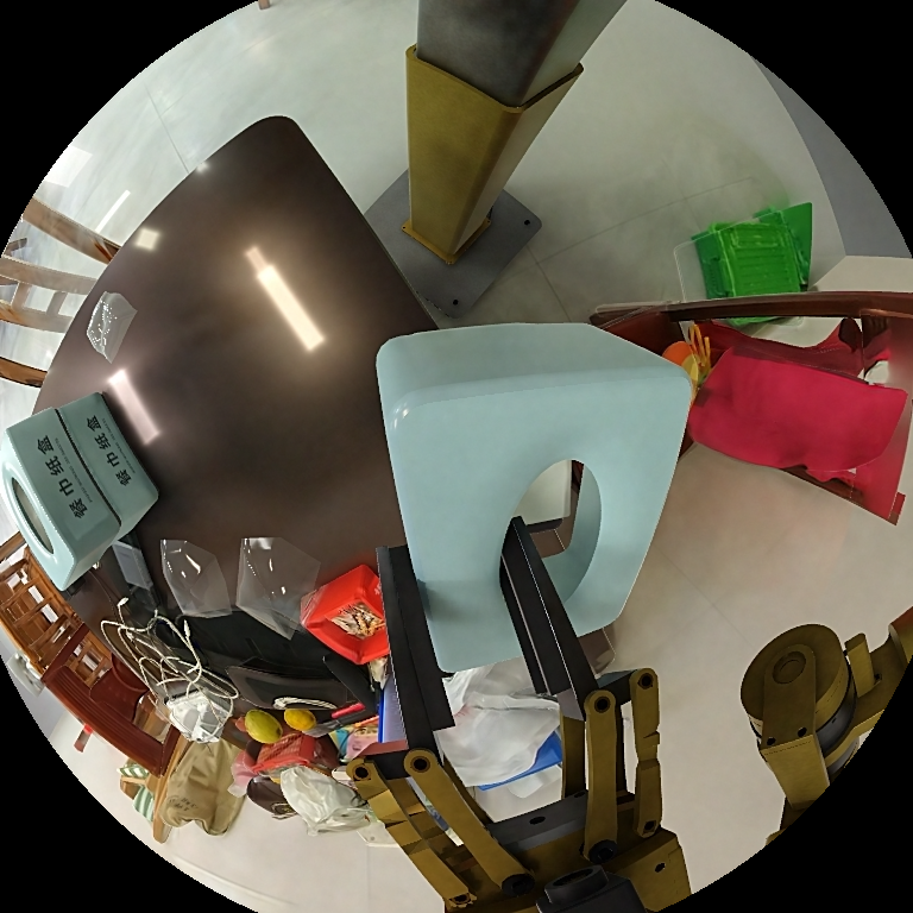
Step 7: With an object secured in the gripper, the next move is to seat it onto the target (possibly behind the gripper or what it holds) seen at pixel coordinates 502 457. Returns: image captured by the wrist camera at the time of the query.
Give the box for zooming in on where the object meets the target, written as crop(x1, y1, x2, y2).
crop(290, 210, 770, 690)
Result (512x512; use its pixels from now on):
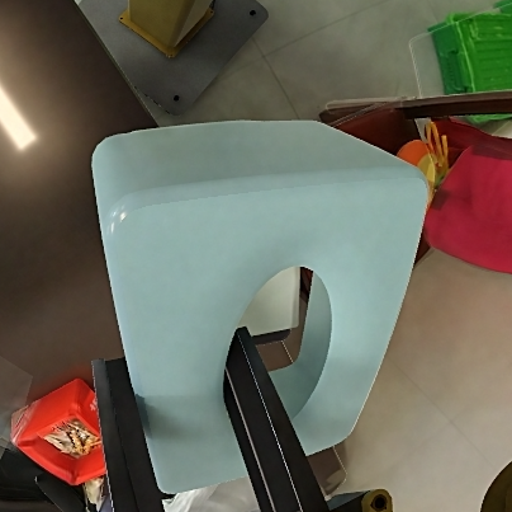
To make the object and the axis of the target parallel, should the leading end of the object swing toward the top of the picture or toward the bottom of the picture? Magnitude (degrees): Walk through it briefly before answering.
Leading end at (224, 282)
50 mm back along its center line: (262, 345)
If it were straight, that would be at (252, 330)
The difference has a component of 17.8 px toward the bottom of the picture
At about 2.15 px/mm, that's 17.8 / 2.15 = 8.3 mm
Its tail end leans asin(8.3 / 50) = 10° that way, so its leading end points toward the top of the picture
Answer: 10° down
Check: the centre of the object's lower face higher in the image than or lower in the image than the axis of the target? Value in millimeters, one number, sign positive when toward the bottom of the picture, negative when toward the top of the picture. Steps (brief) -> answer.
Leading end at (224, 282), target at (226, 264)
Gap along the axis ≈ 19.4 mm
Pushed straight on, it lands at (216, 269)
Its miss has a component of 4.8 px toward the bottom of the picture
Scale that way ≈ 1.67 px/mm
Offset = 4.8 / 1.67 = 2.9 mm
Answer: +2.9
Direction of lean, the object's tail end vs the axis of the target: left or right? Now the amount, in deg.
6° right
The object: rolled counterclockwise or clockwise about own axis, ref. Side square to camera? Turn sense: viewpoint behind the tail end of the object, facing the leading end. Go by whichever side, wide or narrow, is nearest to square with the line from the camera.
clockwise
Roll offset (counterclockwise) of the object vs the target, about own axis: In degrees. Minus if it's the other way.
-1
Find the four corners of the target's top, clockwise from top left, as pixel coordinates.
(131, 184), (299, 166), (299, 327), (157, 353)
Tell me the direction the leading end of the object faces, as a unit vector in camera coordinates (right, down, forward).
[-0.22, -0.47, 0.85]
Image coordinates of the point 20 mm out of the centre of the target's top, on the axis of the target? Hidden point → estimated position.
(235, 277)
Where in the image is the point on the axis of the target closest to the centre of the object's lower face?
(235, 276)
